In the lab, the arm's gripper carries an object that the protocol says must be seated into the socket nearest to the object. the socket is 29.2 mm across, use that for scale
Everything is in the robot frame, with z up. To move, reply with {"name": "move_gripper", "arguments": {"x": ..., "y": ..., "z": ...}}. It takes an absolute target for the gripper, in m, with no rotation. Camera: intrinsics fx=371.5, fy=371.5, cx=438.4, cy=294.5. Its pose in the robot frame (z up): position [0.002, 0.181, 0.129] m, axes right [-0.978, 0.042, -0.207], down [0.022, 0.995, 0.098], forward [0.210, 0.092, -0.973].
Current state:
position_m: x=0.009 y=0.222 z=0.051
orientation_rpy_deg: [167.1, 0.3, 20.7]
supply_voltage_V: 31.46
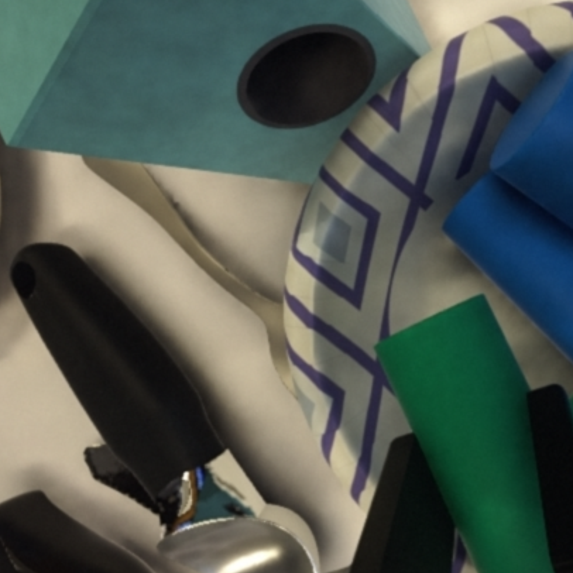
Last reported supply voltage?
31.46 V

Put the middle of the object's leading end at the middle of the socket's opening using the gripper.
{"name": "move_gripper", "arguments": {"x": 0.034, "y": 0.166, "z": 0.051}}

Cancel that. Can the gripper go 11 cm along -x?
{"name": "move_gripper", "arguments": {"x": -0.101, "y": 0.222, "z": 0.051}}
